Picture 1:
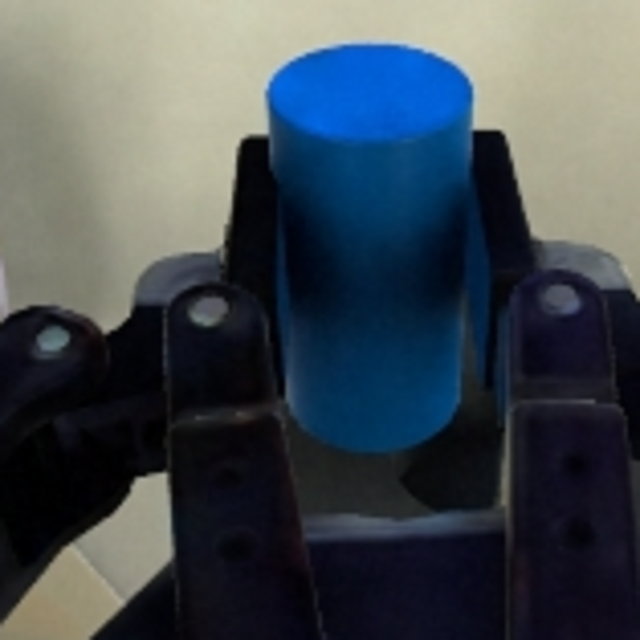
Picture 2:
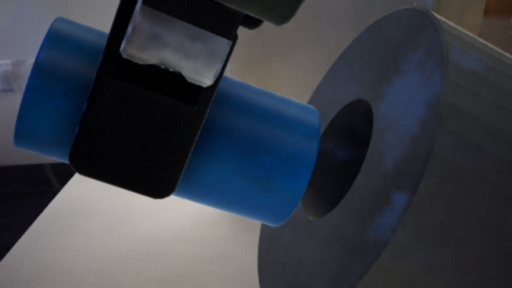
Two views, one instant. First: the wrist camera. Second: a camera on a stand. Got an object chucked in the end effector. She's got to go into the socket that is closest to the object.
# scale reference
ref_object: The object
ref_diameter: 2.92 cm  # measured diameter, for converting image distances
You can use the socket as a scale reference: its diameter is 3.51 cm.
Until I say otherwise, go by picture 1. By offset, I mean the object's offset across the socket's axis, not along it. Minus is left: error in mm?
-20 mm

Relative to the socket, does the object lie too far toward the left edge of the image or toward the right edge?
It lies too far toward the left edge.

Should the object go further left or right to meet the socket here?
right

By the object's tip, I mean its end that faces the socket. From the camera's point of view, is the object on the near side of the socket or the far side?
The near side.

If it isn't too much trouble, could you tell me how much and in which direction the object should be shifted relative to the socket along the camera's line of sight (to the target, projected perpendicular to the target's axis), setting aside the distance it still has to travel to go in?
2 mm away from the camera

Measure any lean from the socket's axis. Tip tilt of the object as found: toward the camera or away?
As found, the tip is tilted 6° toward the camera.

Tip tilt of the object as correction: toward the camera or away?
As correction, the tip should be tilted 6° away from the camera.
